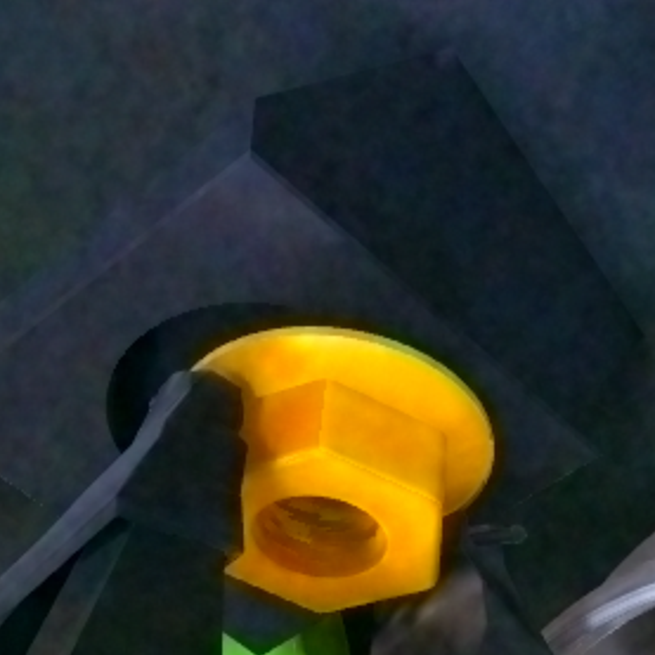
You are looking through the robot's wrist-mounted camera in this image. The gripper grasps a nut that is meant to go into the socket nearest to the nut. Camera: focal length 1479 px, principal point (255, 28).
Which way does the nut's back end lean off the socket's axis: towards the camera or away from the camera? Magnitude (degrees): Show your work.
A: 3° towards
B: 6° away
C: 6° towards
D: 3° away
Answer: If it were straight, the nut would be seen about 46° from end-on
It's seen about 52° from end-on
Its back end leans 52 - 46 = 6° away from the camera, so its leading end points towards the camera
So: B
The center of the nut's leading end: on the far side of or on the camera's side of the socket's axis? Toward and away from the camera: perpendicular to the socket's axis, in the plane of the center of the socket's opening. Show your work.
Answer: Leading end at (330, 436), socket at (253, 416)
Gap along the axis ≈ 17.1 mm
Pushed straight in, it lands at (331, 327)
Its miss has a component of 92.3 px towards the camera
Scale that way ≈ 6.21 px/mm
Offset = 92.3 / 6.21 = 14.9 mm
So: Camera's side
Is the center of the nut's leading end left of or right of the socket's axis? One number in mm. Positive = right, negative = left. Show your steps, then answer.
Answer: Leading end at (330, 436), socket at (253, 416)
Gap along the axis ≈ 17.1 mm
Pushed straight in, it lands at (331, 327)
Its miss has a component of 74.5 px right
Scale that way ≈ 8.36 px/mm
Offset = 74.5 / 8.36 = 8.9 mm
So: 8.9
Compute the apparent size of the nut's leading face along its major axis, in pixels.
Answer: 322
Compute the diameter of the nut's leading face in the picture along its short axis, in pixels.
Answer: 203
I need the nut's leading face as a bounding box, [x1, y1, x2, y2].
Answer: [172, 326, 492, 533]
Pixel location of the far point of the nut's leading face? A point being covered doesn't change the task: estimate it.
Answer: (325, 532)
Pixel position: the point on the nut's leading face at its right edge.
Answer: (492, 455)
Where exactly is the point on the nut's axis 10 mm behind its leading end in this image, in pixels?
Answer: (321, 516)
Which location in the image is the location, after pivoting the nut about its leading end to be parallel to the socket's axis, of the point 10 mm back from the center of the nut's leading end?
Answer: (330, 510)
